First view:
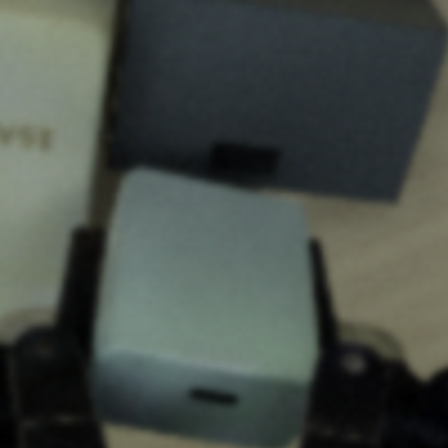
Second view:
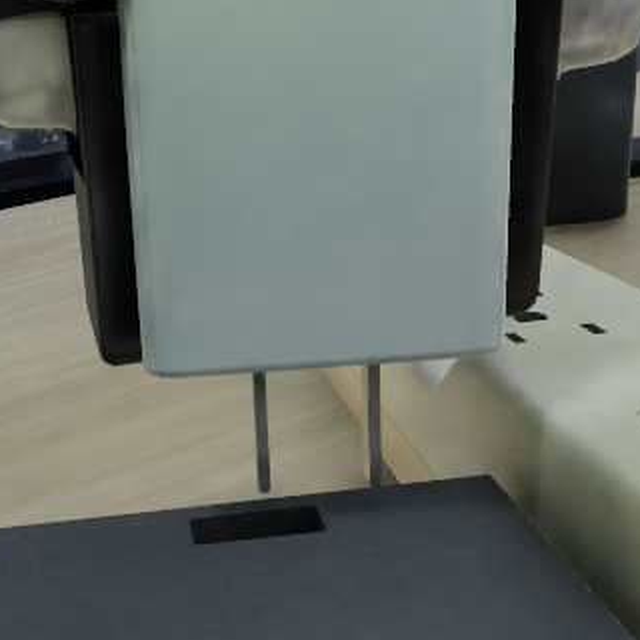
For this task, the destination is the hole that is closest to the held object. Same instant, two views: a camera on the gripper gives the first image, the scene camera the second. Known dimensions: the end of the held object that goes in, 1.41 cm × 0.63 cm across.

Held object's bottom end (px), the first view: [207, 174]
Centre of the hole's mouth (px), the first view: [244, 159]
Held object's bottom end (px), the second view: [317, 483]
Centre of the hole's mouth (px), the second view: [256, 524]
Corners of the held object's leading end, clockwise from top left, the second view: [257, 479], [375, 471], [382, 487], [258, 494]
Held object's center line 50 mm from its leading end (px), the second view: [298, 25]
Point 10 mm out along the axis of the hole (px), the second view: [250, 444]
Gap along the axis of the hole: 3.0 mm
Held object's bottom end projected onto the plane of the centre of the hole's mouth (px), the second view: [319, 506]
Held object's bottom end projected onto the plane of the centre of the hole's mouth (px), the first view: [206, 167]

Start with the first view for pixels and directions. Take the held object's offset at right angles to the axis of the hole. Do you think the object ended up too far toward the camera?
No

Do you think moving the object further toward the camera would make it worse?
No

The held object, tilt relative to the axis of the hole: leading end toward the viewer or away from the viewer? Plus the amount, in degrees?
Toward, 5°

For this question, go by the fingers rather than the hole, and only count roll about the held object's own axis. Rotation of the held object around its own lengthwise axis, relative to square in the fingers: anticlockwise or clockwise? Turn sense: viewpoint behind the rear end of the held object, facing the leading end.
Clockwise

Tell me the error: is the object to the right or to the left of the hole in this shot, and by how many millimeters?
To the left, 8.4 millimeters

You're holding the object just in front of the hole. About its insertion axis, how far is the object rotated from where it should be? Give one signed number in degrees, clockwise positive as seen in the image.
+6°

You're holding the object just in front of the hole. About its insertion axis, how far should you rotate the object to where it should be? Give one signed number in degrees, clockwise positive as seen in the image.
-6°

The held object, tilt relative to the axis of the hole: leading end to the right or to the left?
Right

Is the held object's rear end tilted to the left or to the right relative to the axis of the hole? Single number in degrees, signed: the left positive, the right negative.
2
